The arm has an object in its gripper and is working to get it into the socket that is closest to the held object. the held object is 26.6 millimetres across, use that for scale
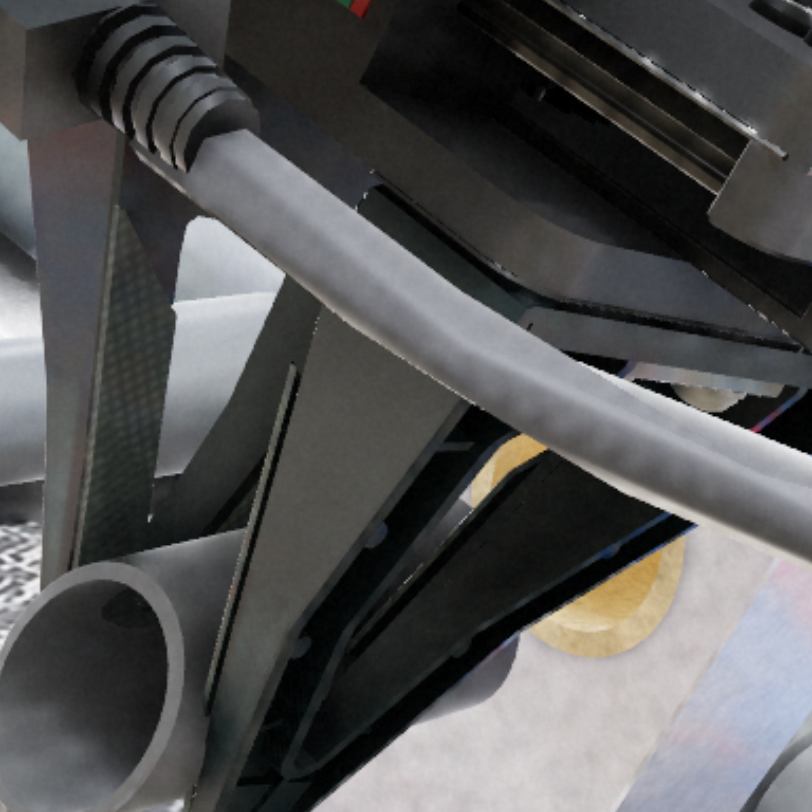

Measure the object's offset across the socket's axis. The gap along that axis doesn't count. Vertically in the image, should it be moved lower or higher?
Higher

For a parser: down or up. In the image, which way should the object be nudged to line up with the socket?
up

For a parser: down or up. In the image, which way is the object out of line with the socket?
down

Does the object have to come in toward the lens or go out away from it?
out

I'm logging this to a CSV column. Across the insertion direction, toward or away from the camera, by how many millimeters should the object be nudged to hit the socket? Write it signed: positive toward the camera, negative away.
-6.6

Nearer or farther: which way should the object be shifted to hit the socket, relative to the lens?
Farther
